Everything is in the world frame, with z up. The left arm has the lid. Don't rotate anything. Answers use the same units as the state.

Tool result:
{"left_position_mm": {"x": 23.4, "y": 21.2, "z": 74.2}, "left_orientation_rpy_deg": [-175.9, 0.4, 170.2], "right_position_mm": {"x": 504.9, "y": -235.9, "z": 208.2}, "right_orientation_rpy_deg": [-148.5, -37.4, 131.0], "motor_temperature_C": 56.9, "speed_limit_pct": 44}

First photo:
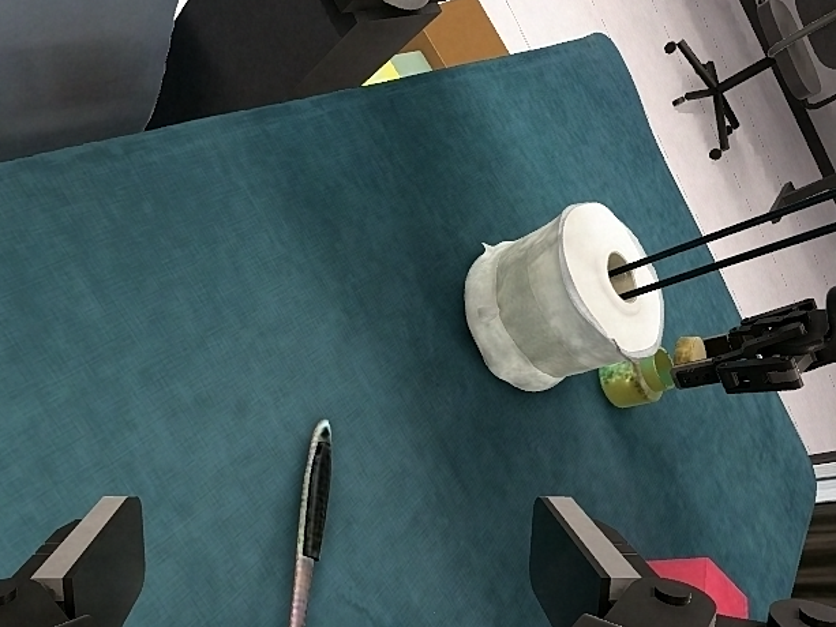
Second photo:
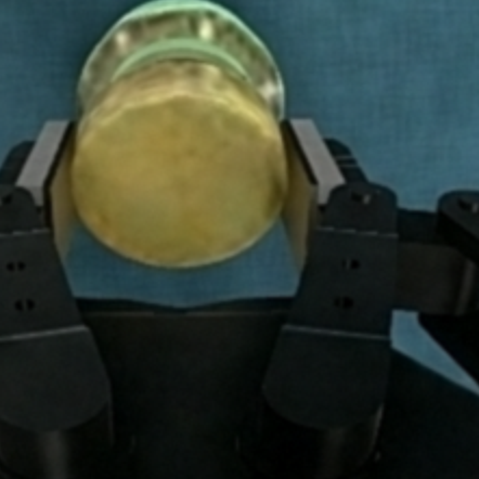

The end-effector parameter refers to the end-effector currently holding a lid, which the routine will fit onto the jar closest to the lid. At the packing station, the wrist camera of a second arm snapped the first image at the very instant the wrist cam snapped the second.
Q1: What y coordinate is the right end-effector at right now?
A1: -235.9 mm

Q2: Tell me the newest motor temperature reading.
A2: 56.9 C

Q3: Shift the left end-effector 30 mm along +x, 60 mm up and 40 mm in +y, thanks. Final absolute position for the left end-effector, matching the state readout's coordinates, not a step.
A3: {"x": 53.4, "y": 61.2, "z": 134.2}
